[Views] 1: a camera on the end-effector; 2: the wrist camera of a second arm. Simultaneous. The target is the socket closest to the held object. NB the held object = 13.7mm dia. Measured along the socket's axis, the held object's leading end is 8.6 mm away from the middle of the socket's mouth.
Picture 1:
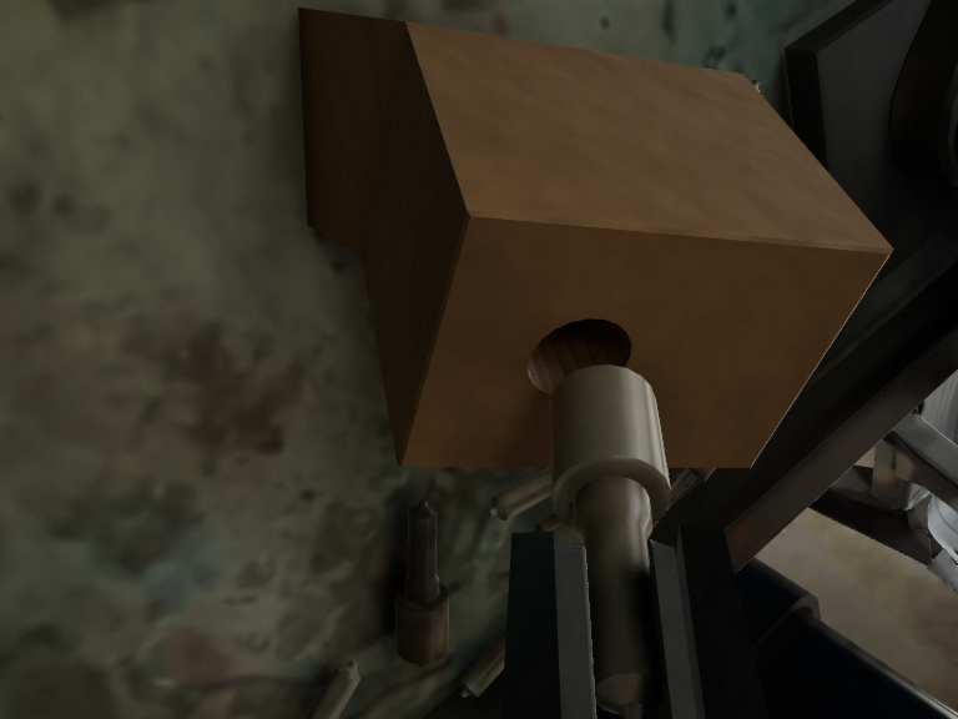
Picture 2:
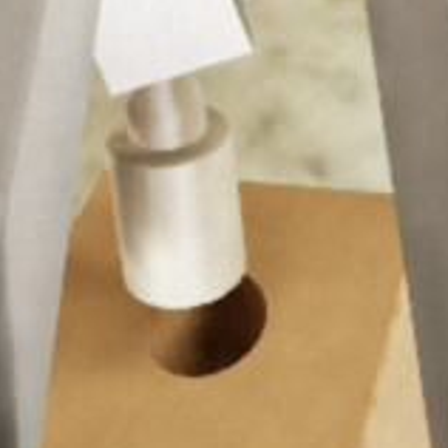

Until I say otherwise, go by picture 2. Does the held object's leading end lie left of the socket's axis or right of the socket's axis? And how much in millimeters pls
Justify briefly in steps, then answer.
Leading end at [185, 270], socket at [205, 320]
Gap along the axis ≈ 8.6 mm
Pushed straight in, it lands at [204, 324]
Its miss has a component of 2.4 px left
Scale that way ≈ 8.8 px/mm
Offset = 2.4 / 8.8 = 0.3 mm
Final answer: Left, 0.3 mm
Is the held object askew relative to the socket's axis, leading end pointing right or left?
Left
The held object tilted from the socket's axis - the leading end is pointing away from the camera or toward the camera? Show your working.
If it were straight, the held object would be seen about 45° from end-on
It's seen about 56° from end-on
Its rear end leans 56 - 45 = 11° away from the camera, so its leading end points toward the camera
Final answer: Toward
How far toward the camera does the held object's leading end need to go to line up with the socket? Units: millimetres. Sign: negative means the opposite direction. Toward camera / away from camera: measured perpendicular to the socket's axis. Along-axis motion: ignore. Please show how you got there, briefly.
Picture 2: leading end at [185, 270], socket at [205, 320]
Picture 1: leading end at [601, 404], socket at [579, 359]
Let g be the gap along the axis, d the offset away from picture 2's camera, and s the offset to the right in picture 2
s ≈ -0.3 mm
In picture 2 it looks 5.5 mm out along the axis: 0.68 g + 0.73 d = 5.5
In picture 1 it looks 0.5 mm across the axis (right is positive): -1.0 d - 0.04 s = 0.5
Solving: g = 8.6 mm, d = -0.5 mm
Final answer: -0.5
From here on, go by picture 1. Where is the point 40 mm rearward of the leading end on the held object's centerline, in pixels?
[627, 675]
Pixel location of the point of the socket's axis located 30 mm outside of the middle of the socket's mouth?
[651, 539]
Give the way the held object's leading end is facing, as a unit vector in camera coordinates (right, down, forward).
[0.04, -0.61, 0.79]
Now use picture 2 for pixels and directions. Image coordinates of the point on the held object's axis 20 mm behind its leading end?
[165, 107]
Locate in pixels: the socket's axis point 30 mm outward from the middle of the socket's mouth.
[135, 123]
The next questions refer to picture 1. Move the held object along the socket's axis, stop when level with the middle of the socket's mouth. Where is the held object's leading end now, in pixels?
[583, 359]
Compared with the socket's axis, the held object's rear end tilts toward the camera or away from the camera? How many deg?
Toward, 11 degrees
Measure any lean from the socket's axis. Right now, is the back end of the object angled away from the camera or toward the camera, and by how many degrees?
Toward the camera, 11 degrees
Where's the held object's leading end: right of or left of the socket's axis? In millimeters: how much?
Right, 0.5 mm
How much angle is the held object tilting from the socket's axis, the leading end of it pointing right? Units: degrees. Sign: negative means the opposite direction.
11
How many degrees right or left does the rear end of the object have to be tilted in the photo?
11° right.
